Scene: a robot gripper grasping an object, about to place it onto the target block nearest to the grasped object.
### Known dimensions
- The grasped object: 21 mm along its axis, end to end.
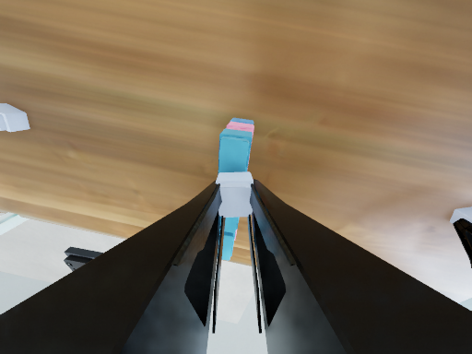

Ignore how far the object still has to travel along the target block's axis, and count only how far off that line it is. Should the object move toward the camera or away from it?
toward

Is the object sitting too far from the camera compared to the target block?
Yes

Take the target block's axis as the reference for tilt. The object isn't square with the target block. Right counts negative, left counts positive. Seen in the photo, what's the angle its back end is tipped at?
-4°

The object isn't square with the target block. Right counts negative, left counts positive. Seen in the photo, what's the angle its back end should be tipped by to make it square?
4°

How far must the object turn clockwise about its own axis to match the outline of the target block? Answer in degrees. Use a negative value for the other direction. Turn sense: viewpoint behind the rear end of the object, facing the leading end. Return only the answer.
8

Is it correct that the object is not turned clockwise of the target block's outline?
Yes

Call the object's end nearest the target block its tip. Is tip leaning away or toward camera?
away

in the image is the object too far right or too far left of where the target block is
too far right

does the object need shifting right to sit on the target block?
no

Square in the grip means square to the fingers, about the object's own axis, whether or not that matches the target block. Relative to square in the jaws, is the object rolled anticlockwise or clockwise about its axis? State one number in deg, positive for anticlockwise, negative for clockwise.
1
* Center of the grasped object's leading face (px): (235, 186)
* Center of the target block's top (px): (231, 168)
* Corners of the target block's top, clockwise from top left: (219, 137), (249, 141), (241, 194), (217, 190)
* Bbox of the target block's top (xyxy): [217, 137, 249, 194]
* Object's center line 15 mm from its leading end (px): (234, 197)
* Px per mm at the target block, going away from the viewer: 1.4
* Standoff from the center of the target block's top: 5 mm
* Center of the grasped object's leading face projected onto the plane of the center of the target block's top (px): (235, 182)
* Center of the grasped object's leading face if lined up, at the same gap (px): (230, 172)
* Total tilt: 12°
